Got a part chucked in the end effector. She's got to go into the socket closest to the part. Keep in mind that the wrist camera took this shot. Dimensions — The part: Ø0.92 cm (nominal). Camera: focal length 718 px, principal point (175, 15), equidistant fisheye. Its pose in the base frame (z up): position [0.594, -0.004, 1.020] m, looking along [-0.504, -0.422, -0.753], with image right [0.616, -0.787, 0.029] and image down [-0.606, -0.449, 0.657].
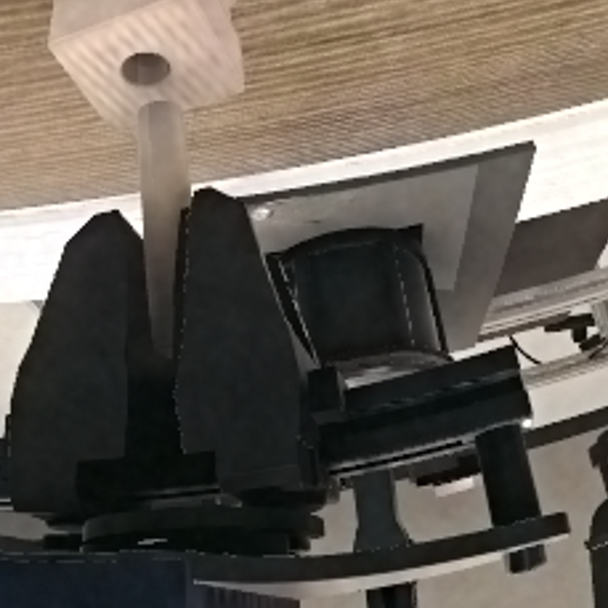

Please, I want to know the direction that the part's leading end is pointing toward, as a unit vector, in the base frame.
[0.06, 0.11, -0.99]
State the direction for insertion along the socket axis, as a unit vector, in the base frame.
[0.00, 0.00, -1.00]
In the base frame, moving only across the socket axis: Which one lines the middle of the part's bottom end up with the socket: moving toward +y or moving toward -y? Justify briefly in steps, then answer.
Move to the right ≈ -2.6 mm, along [0.60, -0.80, 0.00]
Move further from the camera ≈ -5.5 mm, along [-0.80, -0.60, 0.00]
y: -2.6 × -0.8 + -5.5 × -0.6 = 5.4 mm
Answer: +y
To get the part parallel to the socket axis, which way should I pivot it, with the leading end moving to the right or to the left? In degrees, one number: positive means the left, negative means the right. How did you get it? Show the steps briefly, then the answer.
Leading end at (159, 113)
30 mm back along its center line: (171, 254)
If it were straight, that would be at (162, 245)
The difference has a component of 9.1 px to the right
At about 5.85 px/mm, that's 9.1 / 5.85 = 1.6 mm
Its rear end leans asin(1.6 / 30) = 3° that way, so its leading end points to the left
Answer: -3
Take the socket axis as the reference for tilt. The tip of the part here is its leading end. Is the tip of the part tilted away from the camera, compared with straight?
No
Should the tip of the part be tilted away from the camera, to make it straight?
Yes
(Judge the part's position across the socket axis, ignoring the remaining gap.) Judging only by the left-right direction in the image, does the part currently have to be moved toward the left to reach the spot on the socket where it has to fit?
Yes
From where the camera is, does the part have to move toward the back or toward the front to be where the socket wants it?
front
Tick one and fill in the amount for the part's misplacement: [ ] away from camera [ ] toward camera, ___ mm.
Away from camera, 5.5 mm
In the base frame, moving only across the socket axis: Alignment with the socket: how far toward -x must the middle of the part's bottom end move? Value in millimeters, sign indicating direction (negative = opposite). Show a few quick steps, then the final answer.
Move to the right ≈ -2.6 mm, along [0.60, -0.80, 0.00]
Move further from the camera ≈ -5.5 mm, along [-0.80, -0.60, 0.00]
x: -2.6 × 0.6 + -5.5 × -0.8 = 2.8 mm
Answer: -2.8
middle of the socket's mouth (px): (145, 71)
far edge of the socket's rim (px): (146, 88)
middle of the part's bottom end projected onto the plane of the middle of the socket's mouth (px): (159, 90)
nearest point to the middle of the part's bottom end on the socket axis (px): (145, 94)
